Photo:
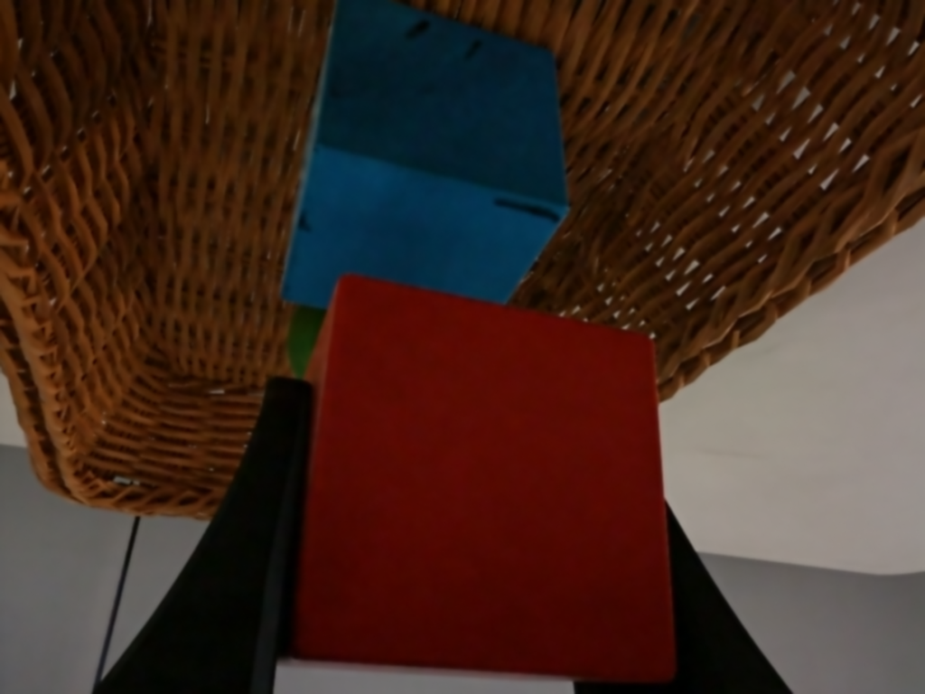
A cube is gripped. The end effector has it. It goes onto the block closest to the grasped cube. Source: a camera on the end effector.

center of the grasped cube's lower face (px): x=456, y=364
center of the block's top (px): x=412, y=261
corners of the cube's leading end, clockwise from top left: x=341, y=267, x=656, y=332, x=530, y=427, x=298, y=390
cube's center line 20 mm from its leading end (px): x=449, y=477
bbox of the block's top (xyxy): [277, 146, 572, 341]
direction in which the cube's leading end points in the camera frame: [0.05, -0.90, 0.42]
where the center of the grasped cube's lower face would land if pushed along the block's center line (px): x=457, y=221
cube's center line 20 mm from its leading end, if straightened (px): x=455, y=472
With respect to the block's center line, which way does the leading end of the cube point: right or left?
right
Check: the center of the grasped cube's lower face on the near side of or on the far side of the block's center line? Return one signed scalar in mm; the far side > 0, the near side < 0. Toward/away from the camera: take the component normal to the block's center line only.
-13.0
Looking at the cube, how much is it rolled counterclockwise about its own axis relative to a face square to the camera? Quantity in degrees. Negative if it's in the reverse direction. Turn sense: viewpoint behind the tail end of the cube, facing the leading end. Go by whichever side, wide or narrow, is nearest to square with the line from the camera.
-16
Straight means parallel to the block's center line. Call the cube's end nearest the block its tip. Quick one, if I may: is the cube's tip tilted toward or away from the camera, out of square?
Toward
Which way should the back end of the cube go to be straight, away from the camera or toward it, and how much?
Toward the camera, 7 degrees.
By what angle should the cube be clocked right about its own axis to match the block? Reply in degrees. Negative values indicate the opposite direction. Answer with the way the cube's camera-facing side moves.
+1
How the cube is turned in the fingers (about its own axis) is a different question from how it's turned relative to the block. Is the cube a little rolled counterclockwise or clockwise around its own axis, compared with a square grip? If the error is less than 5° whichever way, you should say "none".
none
